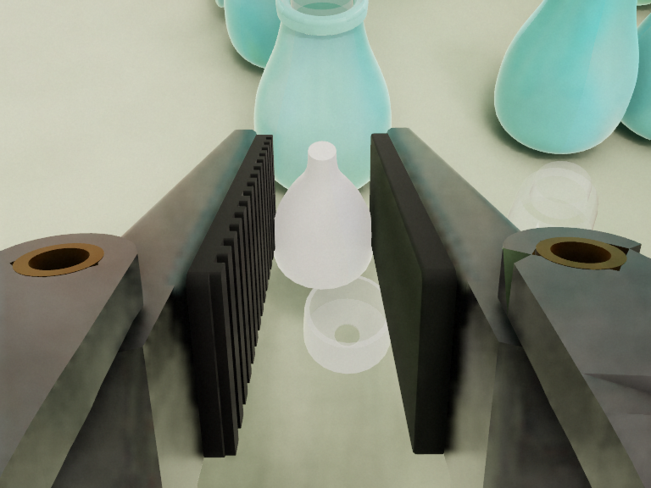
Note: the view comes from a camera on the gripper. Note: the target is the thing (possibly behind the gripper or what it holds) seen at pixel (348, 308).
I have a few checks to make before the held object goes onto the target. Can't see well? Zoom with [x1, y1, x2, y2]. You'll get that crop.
[240, 110, 540, 410]
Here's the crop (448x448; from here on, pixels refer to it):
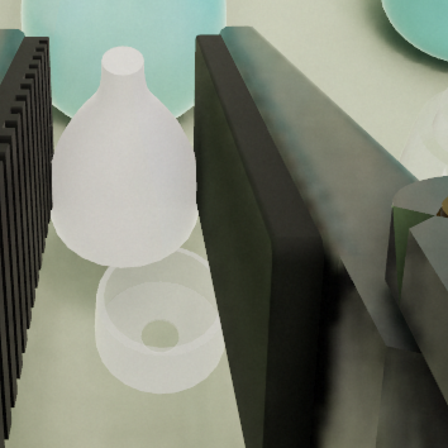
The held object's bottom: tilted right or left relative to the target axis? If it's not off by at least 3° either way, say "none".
none
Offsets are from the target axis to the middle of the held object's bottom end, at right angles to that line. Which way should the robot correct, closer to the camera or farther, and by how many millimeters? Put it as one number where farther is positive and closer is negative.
-2.1 mm
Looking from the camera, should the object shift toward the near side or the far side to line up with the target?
Near side
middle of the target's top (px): (162, 296)
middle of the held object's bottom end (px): (124, 206)
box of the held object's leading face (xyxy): [49, 150, 199, 269]
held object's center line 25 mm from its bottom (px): (123, 67)
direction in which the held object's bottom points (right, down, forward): [0.00, 0.62, 0.78]
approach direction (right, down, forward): [0.00, 0.63, 0.78]
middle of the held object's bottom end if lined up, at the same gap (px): (165, 220)
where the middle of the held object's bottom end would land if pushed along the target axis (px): (124, 283)
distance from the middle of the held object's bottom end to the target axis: 5.9 mm
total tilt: 1°
